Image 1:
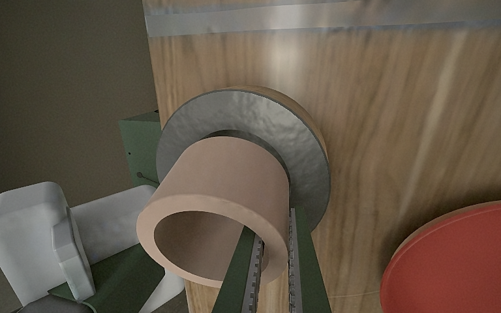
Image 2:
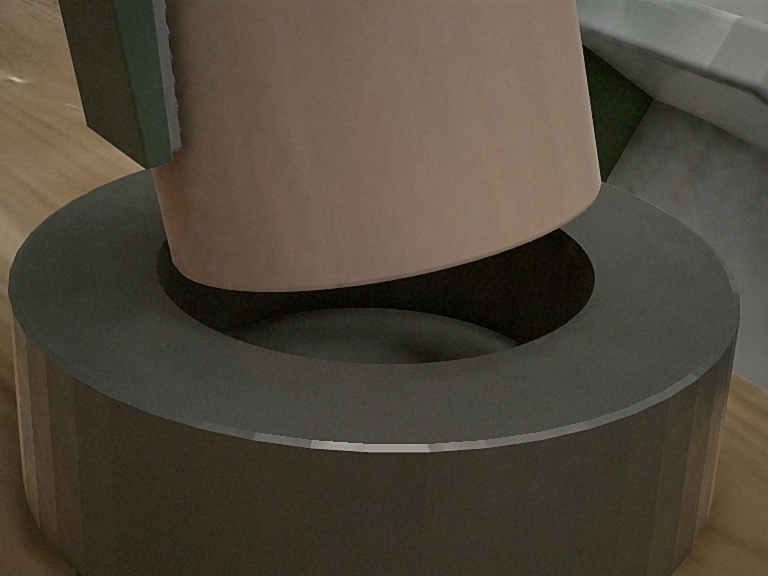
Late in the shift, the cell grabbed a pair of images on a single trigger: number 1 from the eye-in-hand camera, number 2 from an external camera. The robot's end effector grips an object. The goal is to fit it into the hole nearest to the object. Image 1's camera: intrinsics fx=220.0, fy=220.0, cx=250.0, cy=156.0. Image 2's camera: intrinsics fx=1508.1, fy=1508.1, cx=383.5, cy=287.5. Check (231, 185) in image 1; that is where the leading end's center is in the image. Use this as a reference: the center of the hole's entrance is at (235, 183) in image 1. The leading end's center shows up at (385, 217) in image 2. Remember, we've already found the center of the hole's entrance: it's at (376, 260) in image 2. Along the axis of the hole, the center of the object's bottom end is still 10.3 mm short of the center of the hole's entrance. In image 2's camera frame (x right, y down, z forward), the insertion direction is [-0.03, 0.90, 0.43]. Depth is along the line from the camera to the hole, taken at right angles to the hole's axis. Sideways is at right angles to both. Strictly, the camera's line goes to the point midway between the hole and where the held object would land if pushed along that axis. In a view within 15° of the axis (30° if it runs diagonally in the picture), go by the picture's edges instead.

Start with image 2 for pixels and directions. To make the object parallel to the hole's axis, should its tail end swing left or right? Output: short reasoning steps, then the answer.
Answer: Leading end at (385, 217)
30 mm back along its center line: (355, 56)
If it were straight, that would be at (391, 58)
The difference has a component of 36.3 px left
At about 5.69 px/mm, that's 36.3 / 5.69 = 6.4 mm
Its tail end leans asin(6.4 / 30) = 12° that way, so its leading end points right
=> Right
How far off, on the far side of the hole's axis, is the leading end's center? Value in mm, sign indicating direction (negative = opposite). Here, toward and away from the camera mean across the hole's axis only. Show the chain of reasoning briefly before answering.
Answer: Image 2: leading end at (385, 217), hole at (376, 260)
Image 1: leading end at (231, 185), hole at (235, 183)
Let g be the gap along the axis, d the offset away from image 2's camera, and s the offset to the right in image 2
s ≈ 1.5 mm
In image 2 it looks 8.0 mm out along the axis: 0.91 g + 0.41 d = 8.0
In image 1 it looks 2.8 mm out along the axis: 0.55 g + 0.83 d - 0.05 s = 2.8
Solving: g = 10.3 mm, d = -3.4 mm
=> -3.4
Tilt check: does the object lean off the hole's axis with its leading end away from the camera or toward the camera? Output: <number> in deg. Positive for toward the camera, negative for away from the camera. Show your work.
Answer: If it were straight, the object would be seen about 67° from end-on
It's seen about 75° from end-on
Its tail end leans 75 - 67 = 8° away from the camera, so its leading end points toward the camera
=> 8
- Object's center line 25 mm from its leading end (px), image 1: (222, 213)
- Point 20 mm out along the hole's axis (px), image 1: (225, 197)
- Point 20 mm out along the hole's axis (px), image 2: (379, 160)
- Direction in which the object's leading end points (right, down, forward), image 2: [0.18, 0.94, 0.30]
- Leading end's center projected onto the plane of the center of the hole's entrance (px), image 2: (384, 268)
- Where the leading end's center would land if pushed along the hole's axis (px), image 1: (235, 178)
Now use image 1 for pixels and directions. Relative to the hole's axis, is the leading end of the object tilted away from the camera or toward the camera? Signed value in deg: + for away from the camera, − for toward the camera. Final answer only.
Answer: -8
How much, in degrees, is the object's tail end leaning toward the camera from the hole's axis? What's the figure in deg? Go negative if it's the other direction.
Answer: -8
